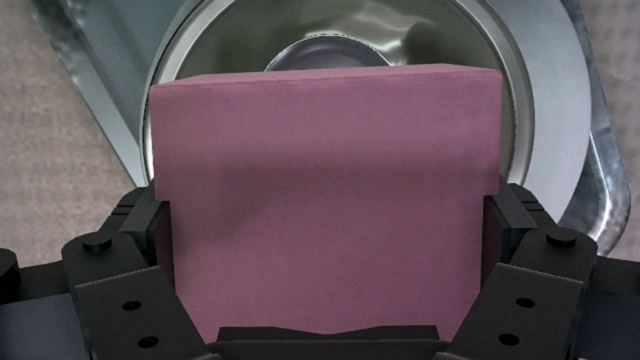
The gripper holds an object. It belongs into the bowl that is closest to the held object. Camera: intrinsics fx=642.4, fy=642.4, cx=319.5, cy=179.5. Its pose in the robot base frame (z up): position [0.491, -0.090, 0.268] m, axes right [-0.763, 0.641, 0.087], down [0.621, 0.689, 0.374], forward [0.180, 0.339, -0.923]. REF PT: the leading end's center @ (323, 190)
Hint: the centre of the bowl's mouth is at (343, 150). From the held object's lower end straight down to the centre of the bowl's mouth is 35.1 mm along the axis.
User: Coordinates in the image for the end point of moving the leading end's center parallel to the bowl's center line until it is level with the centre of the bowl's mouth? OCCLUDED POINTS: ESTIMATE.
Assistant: (314, 150)
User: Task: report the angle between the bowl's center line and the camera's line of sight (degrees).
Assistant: 21°
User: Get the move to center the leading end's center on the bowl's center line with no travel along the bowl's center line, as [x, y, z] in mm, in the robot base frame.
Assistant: [-7.6, 6.5, 0.0]
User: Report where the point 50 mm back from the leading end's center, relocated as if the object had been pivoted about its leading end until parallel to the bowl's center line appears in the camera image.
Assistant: (344, 277)
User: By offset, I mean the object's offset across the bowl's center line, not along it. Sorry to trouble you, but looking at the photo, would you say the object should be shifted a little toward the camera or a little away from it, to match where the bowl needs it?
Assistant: away
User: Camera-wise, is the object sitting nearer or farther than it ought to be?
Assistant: nearer
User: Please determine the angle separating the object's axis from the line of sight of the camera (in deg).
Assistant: 12°
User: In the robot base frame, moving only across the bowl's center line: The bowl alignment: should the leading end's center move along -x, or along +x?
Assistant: -x
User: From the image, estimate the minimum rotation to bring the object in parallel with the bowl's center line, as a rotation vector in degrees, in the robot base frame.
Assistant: [-11, 3, 0]
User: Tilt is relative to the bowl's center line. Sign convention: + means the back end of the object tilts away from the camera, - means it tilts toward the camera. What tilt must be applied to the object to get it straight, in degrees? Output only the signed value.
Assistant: +11
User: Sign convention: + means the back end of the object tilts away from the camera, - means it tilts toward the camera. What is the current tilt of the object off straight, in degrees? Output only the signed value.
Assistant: -11
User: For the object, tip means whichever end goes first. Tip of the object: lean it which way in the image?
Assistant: Left
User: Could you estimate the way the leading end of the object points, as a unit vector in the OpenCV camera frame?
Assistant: [0.00, -0.20, 0.98]
